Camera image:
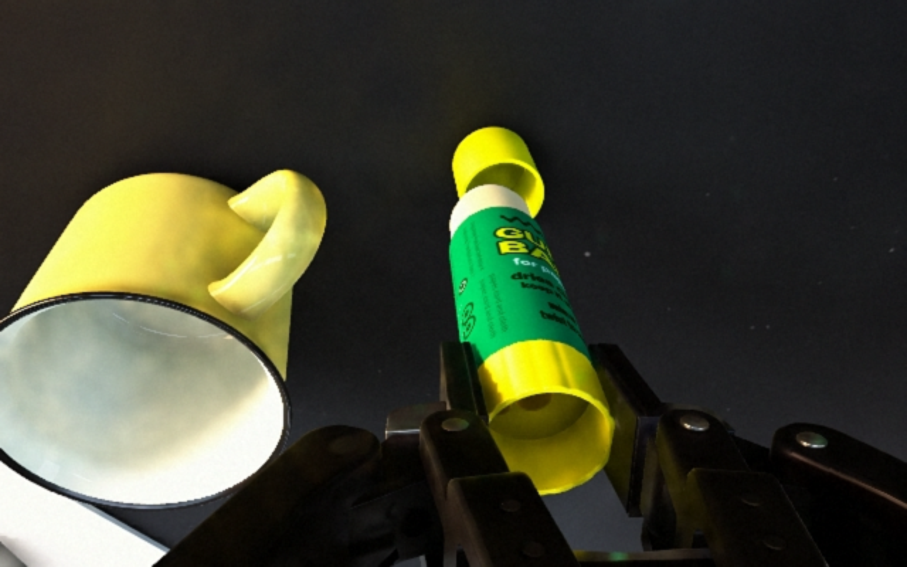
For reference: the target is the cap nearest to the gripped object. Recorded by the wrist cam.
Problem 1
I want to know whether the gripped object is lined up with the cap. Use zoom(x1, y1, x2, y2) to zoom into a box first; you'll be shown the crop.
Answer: zoom(320, 30, 710, 420)
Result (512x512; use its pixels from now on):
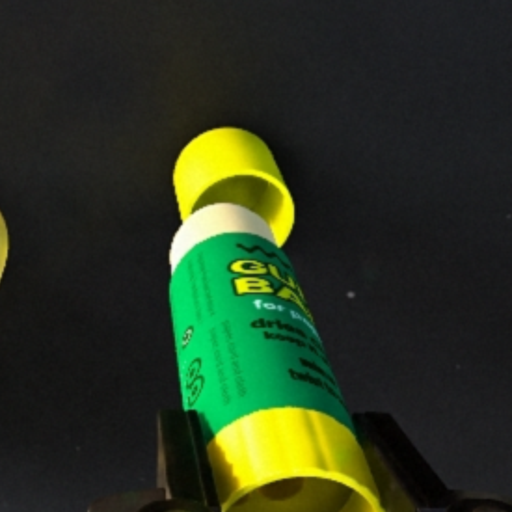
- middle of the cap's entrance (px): (239, 220)
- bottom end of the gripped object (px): (221, 247)
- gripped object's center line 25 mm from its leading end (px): (233, 292)
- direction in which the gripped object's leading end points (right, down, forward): [-0.06, -0.50, 0.86]
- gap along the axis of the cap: 19 mm
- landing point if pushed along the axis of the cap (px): (211, 211)
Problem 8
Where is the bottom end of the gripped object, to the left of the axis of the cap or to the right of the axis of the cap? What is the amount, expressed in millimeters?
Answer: 6 mm left
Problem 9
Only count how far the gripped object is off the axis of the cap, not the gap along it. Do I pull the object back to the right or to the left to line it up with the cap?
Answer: right
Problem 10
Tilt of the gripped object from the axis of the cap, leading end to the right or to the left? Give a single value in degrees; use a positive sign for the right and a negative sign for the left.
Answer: 1
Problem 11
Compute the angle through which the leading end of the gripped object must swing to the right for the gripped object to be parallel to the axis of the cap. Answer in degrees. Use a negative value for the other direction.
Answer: -1
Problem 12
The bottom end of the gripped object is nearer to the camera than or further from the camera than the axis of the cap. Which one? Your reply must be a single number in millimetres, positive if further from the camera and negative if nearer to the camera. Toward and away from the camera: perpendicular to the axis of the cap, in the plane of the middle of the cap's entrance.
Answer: -5
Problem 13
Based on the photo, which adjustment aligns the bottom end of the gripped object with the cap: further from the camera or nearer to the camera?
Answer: further
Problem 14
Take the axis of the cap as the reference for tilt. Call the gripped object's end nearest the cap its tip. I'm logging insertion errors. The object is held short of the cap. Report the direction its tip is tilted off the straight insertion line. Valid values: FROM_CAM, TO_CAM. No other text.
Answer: FROM_CAM
